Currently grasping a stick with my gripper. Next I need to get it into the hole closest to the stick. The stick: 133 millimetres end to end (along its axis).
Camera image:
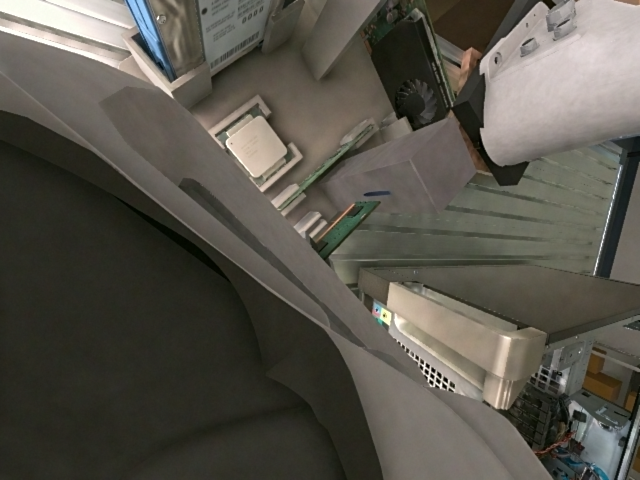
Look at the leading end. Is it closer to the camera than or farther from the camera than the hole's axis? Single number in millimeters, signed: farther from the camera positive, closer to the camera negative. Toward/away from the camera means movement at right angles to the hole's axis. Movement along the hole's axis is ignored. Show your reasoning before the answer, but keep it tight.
Leading end at (367, 201), hole at (375, 193)
Gap along the axis ≈ 13.5 mm
Pushed straight in, it lands at (379, 189)
Its miss has a component of 5.4 px closer to the camera
Scale that way ≈ 0.7 px/mm
Offset = 5.4 / 0.7 = 7.7 mm
Answer: -7.7

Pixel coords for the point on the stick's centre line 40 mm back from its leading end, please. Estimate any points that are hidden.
(329, 240)

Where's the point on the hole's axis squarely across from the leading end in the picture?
(364, 205)
